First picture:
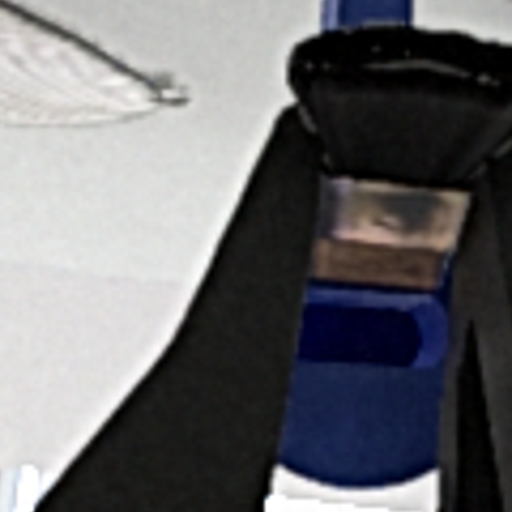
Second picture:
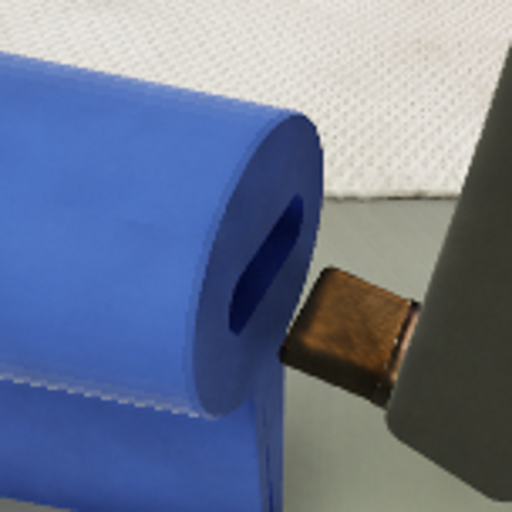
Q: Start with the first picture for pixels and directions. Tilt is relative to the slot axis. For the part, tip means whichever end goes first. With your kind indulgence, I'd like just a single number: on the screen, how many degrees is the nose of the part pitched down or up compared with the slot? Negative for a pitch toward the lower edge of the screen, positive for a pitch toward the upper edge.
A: -18.7°

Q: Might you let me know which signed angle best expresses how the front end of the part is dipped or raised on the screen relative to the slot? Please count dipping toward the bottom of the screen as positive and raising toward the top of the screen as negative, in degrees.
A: +18.7°

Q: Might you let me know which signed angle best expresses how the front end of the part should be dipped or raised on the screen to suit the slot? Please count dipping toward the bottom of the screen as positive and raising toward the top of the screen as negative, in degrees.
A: -18.7°

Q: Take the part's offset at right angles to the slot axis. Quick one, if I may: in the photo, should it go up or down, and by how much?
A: Down, 4.8 mm

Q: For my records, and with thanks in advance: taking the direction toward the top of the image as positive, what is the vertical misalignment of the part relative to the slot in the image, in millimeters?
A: +4.8 mm

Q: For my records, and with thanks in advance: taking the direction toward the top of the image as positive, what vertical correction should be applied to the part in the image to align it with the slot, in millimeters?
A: -4.8 mm

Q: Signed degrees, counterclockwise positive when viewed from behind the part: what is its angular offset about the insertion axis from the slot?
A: -3.4

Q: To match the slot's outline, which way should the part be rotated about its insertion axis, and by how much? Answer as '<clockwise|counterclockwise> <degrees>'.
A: counterclockwise 3.4

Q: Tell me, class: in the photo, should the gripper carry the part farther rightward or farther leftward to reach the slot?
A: It should carry it farther leftward.

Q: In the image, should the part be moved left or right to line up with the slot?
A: Left
